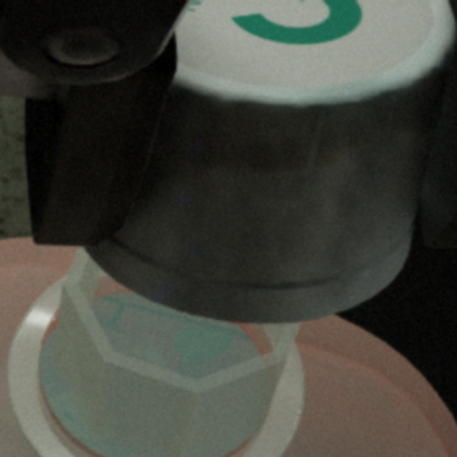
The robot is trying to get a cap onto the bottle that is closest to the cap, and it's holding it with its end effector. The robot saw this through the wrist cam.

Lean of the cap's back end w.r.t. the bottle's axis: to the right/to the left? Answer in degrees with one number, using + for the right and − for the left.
-5
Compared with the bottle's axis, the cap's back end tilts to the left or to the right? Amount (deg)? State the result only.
5° left
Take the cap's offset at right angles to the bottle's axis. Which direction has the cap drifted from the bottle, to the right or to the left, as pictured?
It has drifted to the right.
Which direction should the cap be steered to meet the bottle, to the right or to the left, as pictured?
It should be steered to the left.
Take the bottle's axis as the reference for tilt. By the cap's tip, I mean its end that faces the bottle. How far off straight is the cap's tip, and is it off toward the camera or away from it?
20°, toward the camera
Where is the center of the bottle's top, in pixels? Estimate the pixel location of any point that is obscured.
[190, 282]
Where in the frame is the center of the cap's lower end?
[238, 223]
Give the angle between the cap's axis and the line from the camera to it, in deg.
54
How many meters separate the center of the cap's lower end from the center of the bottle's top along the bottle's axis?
0.0127 m
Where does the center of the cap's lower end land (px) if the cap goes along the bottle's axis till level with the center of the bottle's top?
[219, 291]
